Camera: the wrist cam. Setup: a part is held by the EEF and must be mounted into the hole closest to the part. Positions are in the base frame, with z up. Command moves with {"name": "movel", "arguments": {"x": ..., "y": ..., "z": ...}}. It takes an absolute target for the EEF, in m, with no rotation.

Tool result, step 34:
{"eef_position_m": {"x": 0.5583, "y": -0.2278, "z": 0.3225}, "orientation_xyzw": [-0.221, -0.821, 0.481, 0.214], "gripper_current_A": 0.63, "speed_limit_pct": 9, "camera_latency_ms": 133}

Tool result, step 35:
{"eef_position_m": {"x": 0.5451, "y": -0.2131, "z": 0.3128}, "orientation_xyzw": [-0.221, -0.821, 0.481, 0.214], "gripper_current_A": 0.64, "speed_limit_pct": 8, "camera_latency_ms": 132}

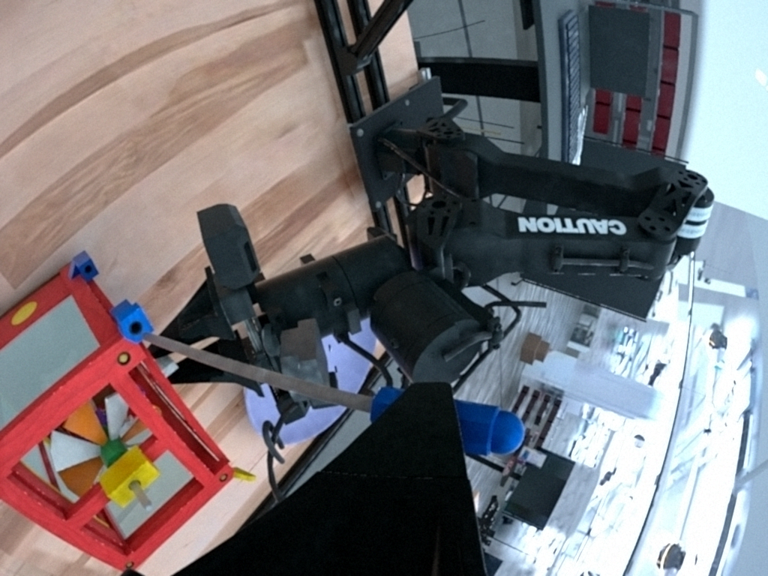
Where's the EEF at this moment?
{"x": 0.5451, "y": -0.2131, "z": 0.3128}
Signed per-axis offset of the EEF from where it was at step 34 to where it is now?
{"x": -0.0132, "y": 0.0147, "z": -0.0097}
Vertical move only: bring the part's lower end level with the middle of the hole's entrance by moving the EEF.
{"name": "movel", "arguments": {"x": 0.5451, "y": -0.2131, "z": 0.3080}}
